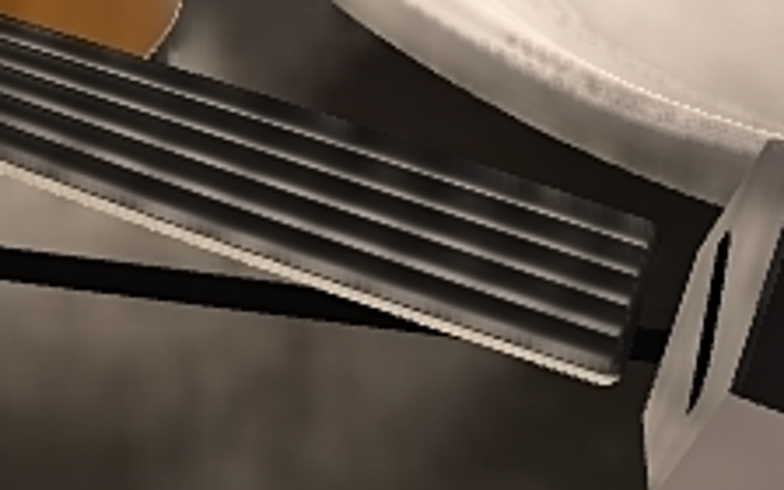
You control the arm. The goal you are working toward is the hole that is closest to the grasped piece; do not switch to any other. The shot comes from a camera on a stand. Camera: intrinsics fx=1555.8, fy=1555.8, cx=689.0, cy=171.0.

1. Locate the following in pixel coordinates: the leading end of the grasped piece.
(643, 302)
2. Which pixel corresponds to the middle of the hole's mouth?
(711, 313)
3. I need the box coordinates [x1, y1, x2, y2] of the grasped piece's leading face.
[619, 227, 664, 388]
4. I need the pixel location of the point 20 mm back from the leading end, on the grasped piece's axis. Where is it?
(359, 208)
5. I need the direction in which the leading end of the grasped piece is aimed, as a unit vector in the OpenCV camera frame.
[0.95, 0.32, 0.06]
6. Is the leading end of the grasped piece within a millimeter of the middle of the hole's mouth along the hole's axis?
no
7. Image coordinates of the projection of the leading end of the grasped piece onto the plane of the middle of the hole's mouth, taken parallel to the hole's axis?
(703, 325)
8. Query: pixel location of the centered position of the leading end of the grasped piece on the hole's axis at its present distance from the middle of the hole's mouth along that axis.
(651, 290)
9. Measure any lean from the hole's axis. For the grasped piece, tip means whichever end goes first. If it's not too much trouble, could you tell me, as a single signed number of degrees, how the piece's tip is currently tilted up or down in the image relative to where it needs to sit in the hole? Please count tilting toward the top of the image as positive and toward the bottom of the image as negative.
+3°
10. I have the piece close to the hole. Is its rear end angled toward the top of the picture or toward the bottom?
Bottom
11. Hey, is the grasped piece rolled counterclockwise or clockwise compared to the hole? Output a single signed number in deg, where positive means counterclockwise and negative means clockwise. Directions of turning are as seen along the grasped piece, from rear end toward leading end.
-2
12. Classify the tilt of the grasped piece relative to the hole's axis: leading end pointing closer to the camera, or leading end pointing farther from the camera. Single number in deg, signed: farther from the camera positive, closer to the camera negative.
-6
